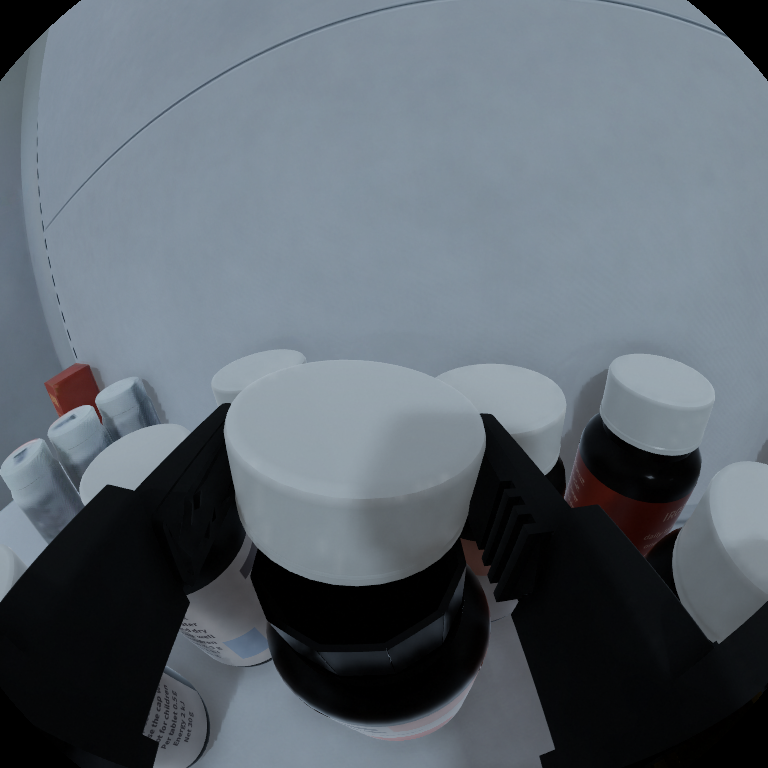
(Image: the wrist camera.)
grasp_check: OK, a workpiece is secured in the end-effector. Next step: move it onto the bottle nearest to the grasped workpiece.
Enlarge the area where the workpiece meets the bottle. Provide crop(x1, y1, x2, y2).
crop(160, 350, 570, 760)
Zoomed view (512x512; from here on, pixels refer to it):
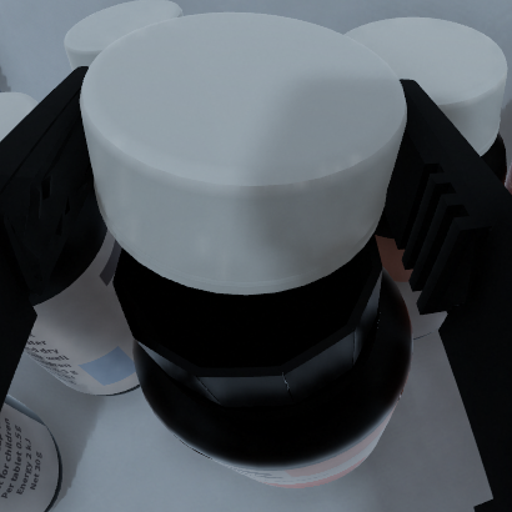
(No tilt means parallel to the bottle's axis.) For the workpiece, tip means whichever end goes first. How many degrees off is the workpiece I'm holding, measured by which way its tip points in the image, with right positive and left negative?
-11°
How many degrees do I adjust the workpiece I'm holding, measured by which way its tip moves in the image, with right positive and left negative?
11°
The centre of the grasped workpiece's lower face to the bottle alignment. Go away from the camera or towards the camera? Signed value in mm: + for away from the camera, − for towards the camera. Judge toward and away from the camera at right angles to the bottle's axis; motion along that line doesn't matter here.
-12.7
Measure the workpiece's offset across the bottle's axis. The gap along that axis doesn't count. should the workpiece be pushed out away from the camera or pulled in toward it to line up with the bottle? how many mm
pulled in toward the camera, 12.7 mm
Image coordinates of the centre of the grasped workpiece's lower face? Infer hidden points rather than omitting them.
(240, 170)
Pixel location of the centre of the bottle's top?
(242, 254)
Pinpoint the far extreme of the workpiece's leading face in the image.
(220, 94)
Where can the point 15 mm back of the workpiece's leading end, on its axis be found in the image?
(244, 94)
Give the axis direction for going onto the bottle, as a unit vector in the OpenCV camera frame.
[0.11, 0.89, 0.44]
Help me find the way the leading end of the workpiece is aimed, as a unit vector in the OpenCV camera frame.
[-0.08, 0.90, 0.42]
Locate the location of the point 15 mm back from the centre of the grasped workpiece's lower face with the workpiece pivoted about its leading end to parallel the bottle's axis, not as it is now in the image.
(224, 95)
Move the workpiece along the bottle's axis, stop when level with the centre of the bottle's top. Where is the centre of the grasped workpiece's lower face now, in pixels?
(246, 194)
